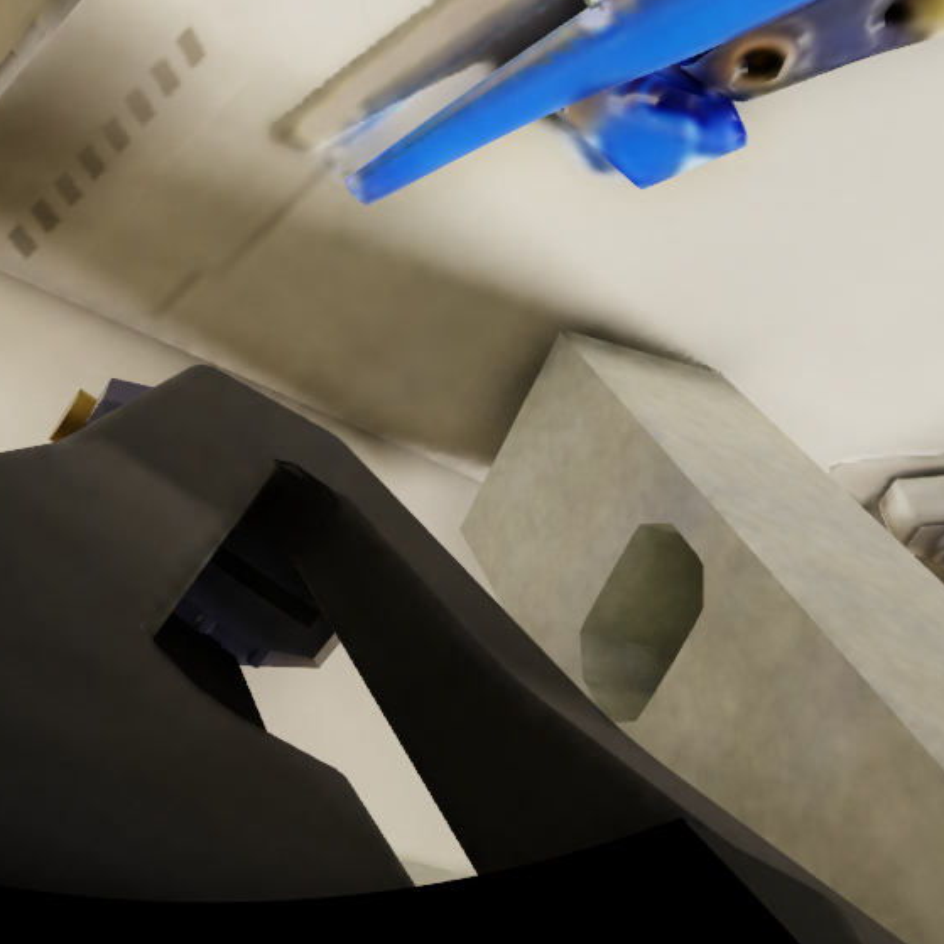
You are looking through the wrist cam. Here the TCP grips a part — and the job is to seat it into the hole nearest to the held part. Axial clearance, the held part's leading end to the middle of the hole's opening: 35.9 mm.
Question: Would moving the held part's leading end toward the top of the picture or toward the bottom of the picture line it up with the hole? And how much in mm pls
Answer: 4.2 mm up
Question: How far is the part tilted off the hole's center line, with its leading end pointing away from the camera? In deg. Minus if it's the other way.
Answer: -7
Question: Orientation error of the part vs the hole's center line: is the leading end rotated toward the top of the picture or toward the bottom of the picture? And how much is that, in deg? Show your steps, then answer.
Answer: Leading end at (354, 610)
20 mm back along its center line: (151, 472)
If it were straight, that would be at (125, 562)
The difference has a component of 93.8 px toward the top of the picture
At about 13.22 px/mm, that's 93.8 / 13.22 = 7.1 mm
Its back end leans asin(7.1 / 20) = 21° that way, so its leading end points toward the bottom of the picture
Final answer: 21° down
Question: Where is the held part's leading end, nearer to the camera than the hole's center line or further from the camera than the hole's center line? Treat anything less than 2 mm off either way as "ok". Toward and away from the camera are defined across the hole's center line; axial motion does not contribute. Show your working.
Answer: Leading end at (354, 610), hole at (637, 619)
Gap along the axis ≈ 35.9 mm
Pushed straight in, it lands at (713, 685)
Its miss has a component of 79.6 px nearer to the camera
Scale that way ≈ 7.68 px/mm
Offset = 79.6 / 7.68 = 10.4 mm
Final answer: Nearer
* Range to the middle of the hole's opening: 13.5 cm
